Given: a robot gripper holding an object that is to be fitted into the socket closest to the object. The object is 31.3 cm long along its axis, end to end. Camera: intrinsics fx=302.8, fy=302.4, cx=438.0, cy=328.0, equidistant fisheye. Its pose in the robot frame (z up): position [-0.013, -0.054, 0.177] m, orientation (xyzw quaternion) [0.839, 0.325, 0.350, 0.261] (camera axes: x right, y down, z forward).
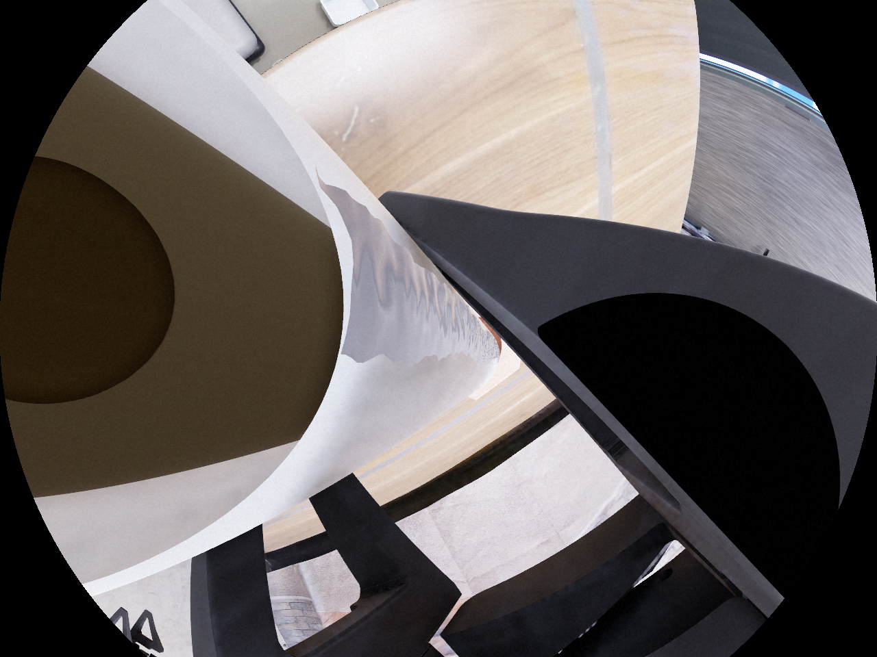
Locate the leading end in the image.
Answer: (463, 356)
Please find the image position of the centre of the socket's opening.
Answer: (468, 347)
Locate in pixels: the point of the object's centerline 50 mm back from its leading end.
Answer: (446, 353)
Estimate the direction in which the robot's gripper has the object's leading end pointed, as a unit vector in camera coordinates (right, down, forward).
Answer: [0.25, 0.11, 0.96]
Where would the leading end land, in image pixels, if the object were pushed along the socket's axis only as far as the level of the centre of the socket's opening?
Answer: (471, 352)
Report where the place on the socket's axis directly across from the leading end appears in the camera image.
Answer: (460, 349)
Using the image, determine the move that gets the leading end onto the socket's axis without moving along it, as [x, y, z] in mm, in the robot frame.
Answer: [-2.0, 1.3, -3.8]
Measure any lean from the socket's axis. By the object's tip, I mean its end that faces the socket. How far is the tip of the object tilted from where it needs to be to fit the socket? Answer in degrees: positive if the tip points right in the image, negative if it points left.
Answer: -2°
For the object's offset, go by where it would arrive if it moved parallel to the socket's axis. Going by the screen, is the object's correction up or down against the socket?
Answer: The correction is up on the screen.
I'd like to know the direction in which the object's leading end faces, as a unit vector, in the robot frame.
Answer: [0.90, -0.09, -0.42]
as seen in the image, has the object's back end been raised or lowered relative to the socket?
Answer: it's been raised.
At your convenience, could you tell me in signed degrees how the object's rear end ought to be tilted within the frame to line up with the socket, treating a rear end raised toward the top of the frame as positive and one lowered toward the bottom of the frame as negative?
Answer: -6°
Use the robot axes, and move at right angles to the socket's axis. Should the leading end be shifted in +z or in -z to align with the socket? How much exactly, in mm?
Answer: -z, 3.8 mm
